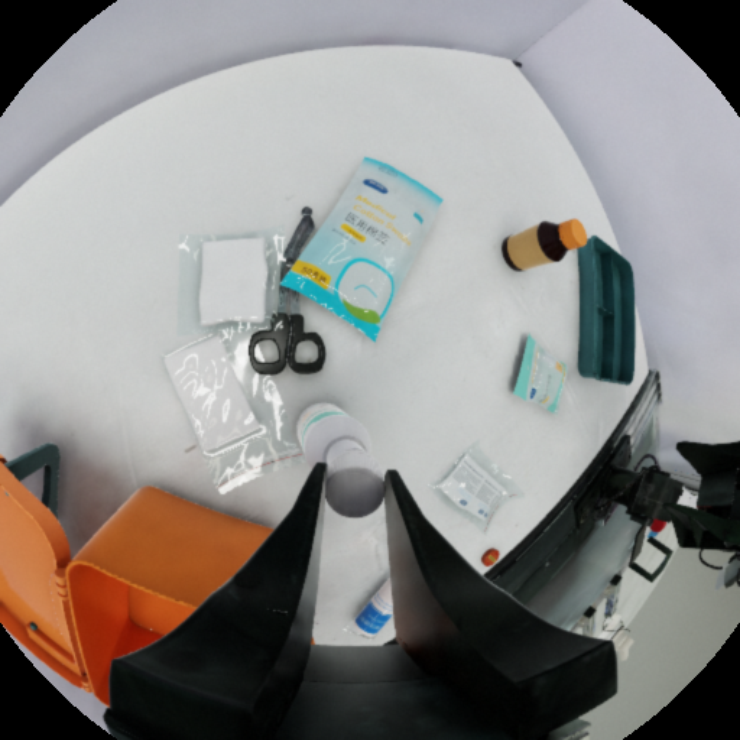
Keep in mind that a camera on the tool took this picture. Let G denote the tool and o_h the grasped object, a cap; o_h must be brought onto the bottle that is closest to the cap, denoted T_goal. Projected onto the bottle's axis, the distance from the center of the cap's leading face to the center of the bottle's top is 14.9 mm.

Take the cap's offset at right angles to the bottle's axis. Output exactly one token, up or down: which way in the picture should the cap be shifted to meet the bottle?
down
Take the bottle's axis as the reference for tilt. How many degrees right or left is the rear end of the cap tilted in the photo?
15° left.
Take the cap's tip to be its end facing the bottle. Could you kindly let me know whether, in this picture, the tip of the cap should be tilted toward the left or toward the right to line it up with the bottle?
The tip should be tilted toward the left.
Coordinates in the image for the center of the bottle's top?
(353, 467)
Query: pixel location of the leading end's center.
(354, 475)
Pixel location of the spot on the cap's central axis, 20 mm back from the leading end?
(355, 493)
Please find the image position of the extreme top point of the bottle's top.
(353, 448)
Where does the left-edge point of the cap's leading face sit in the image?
(326, 475)
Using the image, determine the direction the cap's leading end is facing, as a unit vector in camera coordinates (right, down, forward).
[-0.07, -0.07, 1.00]
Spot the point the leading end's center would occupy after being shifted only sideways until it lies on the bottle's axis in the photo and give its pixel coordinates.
(361, 477)
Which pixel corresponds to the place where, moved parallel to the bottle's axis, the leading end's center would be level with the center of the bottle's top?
(346, 466)
